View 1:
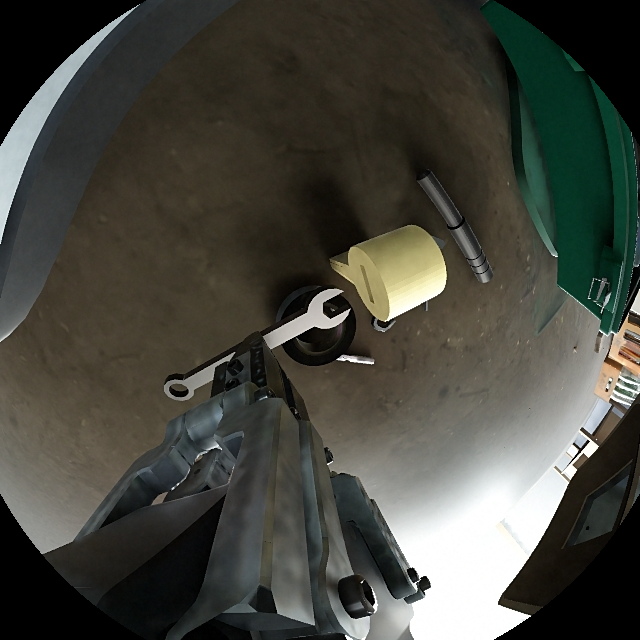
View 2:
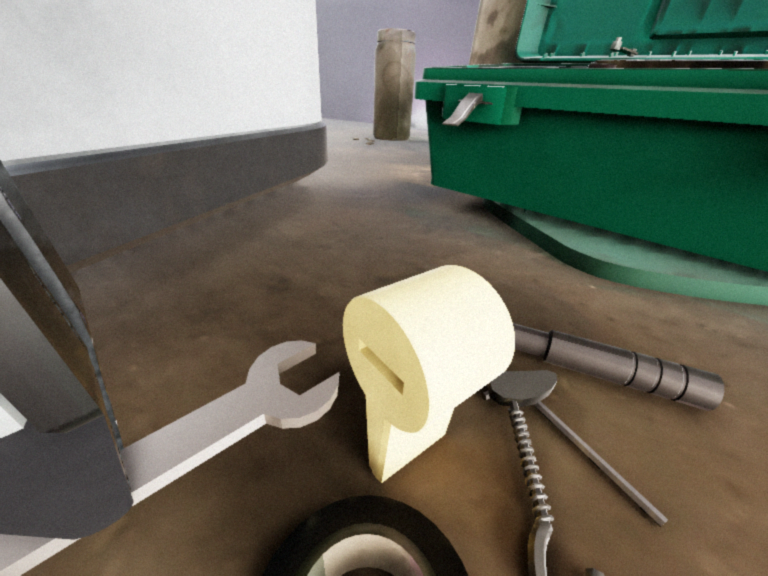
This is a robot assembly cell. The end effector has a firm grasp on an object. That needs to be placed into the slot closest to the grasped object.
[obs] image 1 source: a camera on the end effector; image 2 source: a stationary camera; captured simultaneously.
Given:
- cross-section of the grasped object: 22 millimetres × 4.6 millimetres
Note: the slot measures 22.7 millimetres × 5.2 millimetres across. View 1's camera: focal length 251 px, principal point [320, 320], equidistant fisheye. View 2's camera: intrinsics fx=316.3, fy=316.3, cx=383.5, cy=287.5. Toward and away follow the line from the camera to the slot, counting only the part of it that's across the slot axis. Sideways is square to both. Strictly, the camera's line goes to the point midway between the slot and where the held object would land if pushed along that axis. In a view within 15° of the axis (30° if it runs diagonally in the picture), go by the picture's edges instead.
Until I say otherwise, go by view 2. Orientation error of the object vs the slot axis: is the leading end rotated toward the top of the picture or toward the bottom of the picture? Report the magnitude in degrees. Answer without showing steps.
Up, 5 degrees
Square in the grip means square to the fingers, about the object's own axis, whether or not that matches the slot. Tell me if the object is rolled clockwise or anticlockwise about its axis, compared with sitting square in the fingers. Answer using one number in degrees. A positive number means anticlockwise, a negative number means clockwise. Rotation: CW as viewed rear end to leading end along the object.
-10
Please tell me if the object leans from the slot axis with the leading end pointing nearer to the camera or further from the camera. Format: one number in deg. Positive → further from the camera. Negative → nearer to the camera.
1
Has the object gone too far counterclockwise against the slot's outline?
No
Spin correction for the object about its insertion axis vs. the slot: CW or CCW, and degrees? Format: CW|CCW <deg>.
CCW 11
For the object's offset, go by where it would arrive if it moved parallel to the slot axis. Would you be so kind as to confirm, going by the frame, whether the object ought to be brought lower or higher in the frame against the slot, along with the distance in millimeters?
Lower, 7.1 mm
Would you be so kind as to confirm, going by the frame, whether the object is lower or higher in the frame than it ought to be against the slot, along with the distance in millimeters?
Higher, 7.1 mm
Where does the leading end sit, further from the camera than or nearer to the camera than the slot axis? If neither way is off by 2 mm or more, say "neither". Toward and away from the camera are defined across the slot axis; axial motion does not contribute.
Nearer
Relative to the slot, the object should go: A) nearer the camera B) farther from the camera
B
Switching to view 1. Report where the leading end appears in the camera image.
[345, 297]
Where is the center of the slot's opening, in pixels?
[367, 284]
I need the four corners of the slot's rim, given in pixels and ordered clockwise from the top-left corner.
[359, 264], [363, 266], [374, 304], [370, 301]
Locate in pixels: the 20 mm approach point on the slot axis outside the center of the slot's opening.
[333, 299]
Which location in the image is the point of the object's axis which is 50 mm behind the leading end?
[254, 346]
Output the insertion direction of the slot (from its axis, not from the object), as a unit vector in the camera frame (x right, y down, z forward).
[0.90, -0.42, 0.11]
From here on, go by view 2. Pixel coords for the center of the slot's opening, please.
[379, 364]
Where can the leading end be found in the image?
[327, 362]
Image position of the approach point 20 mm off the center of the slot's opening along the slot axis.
[319, 395]
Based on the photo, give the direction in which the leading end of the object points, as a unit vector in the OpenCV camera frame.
[0.75, -0.36, 0.56]
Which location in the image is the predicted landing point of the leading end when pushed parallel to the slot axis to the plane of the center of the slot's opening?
[375, 339]
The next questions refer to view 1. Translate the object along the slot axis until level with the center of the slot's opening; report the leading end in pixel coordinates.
[373, 285]
